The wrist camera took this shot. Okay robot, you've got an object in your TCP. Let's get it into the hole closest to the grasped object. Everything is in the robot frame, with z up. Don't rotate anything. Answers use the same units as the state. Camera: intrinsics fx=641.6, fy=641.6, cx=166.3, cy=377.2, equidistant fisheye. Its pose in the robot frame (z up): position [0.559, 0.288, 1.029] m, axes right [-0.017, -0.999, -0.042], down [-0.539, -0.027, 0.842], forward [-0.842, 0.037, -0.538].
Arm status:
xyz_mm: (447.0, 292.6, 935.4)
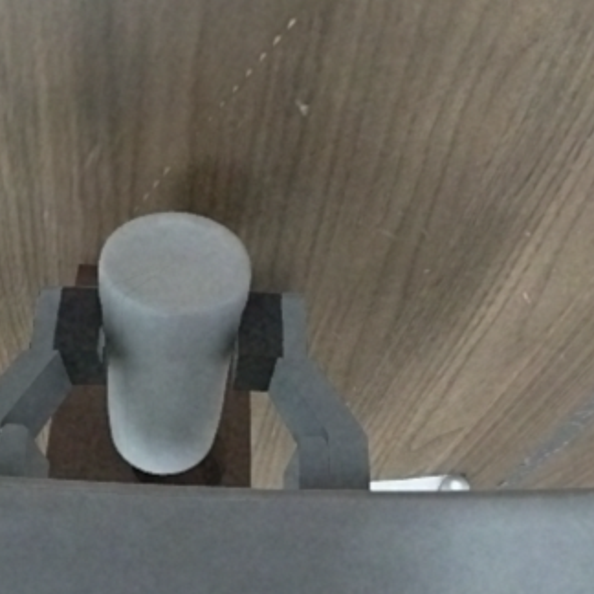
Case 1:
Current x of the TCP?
447.0
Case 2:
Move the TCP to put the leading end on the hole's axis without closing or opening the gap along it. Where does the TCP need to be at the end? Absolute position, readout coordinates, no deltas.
(446.6, 286.6, 935.6)
